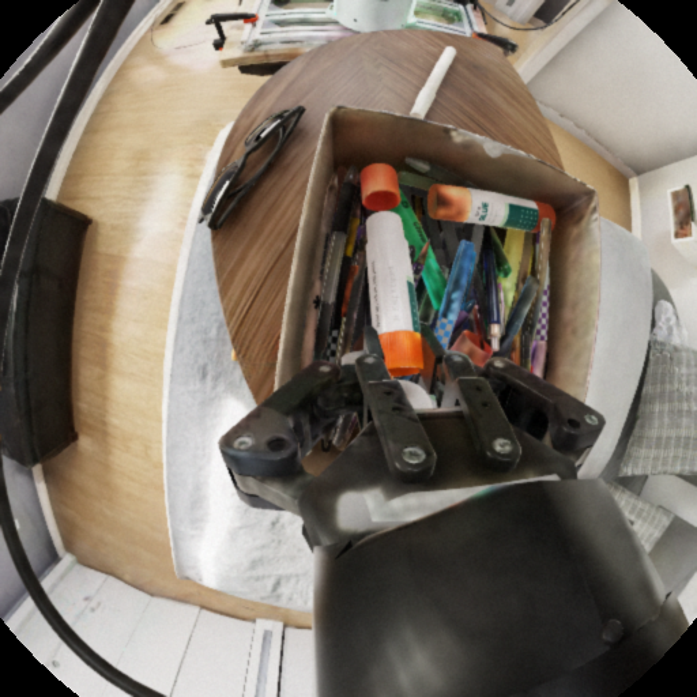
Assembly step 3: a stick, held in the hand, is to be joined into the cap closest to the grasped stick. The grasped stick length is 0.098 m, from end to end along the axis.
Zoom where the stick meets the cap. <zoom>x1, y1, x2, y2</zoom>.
<zoom>270, 150, 520, 400</zoom>
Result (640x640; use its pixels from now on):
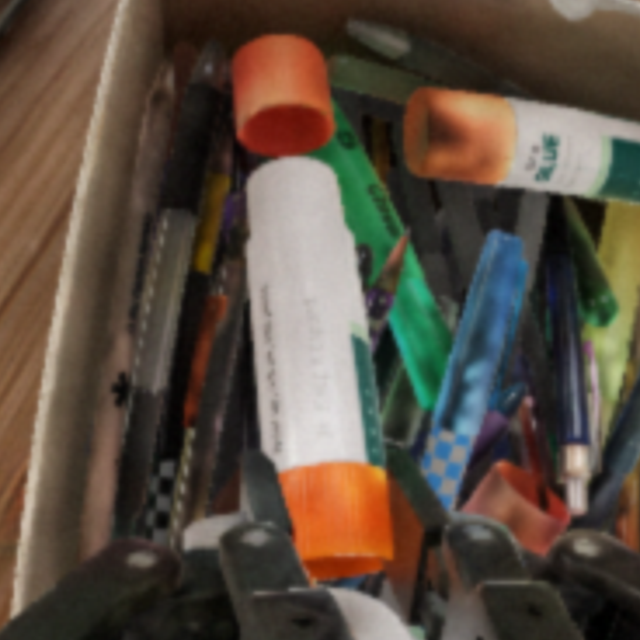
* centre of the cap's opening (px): (286, 131)
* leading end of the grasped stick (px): (291, 186)
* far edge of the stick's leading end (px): (295, 213)
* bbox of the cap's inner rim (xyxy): [240, 105, 331, 155]
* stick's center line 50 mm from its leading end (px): (313, 357)
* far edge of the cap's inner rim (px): (288, 155)
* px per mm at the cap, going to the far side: 2.1
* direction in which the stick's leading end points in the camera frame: [-0.04, -0.96, 0.28]
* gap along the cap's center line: 17.9 mm
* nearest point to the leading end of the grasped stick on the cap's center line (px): (292, 186)

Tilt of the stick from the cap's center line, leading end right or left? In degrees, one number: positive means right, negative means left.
-1

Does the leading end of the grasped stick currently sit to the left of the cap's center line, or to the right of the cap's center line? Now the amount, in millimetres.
left, 0.2 mm

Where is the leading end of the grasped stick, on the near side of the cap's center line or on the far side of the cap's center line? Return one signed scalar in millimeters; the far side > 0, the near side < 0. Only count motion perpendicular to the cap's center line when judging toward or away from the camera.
-0.2

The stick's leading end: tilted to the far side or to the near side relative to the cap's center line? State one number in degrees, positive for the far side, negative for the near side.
8
